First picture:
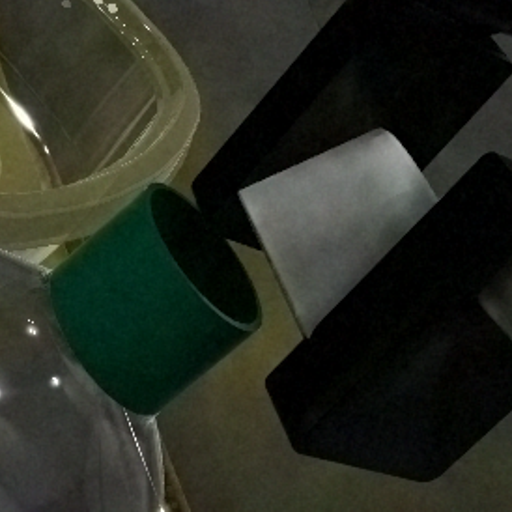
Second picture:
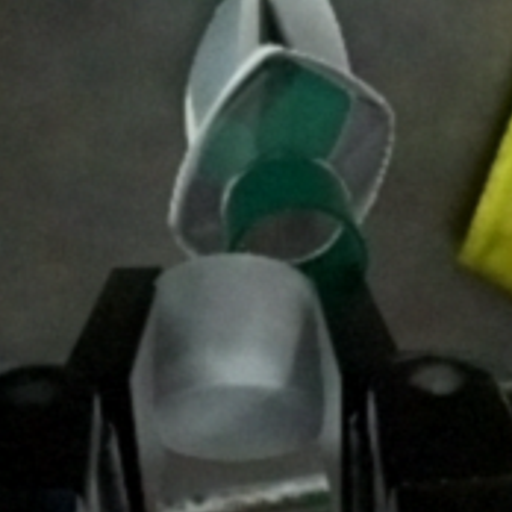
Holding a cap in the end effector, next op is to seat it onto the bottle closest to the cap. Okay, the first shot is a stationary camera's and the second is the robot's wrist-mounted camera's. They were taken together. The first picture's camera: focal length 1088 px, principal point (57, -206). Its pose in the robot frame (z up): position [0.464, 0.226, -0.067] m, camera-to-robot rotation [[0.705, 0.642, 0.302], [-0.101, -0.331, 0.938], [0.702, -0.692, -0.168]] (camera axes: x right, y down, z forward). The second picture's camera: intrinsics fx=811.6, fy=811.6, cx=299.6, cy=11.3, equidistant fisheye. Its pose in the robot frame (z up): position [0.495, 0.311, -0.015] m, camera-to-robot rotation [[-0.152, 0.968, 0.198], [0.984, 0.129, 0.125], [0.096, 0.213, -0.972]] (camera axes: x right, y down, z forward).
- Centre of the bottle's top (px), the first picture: (203, 253)
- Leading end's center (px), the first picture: (282, 291)
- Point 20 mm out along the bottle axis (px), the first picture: (327, 147)
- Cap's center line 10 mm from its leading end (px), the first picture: (363, 253)
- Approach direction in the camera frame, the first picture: [-0.70, 0.69, 0.17]
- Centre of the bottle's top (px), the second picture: (297, 265)
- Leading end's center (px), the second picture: (231, 303)
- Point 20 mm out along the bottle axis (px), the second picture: (312, 347)
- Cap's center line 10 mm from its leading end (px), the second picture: (234, 367)
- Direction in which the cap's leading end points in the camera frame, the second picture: [-0.09, -0.58, 0.81]
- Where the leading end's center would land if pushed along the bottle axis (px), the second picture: (230, 279)
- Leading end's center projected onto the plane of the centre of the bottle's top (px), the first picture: (240, 326)

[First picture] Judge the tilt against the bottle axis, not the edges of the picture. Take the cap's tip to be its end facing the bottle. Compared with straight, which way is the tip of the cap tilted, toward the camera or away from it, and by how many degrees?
Toward the camera, 18°

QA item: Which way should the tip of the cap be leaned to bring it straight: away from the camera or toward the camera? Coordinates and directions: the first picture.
The tip should be leaned 18° away from the camera.

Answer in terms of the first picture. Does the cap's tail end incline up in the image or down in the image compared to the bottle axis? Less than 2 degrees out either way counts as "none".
Down

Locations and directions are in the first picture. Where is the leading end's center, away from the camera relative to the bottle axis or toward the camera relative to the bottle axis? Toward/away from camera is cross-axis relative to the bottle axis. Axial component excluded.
Toward

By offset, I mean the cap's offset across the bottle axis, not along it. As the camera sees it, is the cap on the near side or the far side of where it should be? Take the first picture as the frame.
the near side
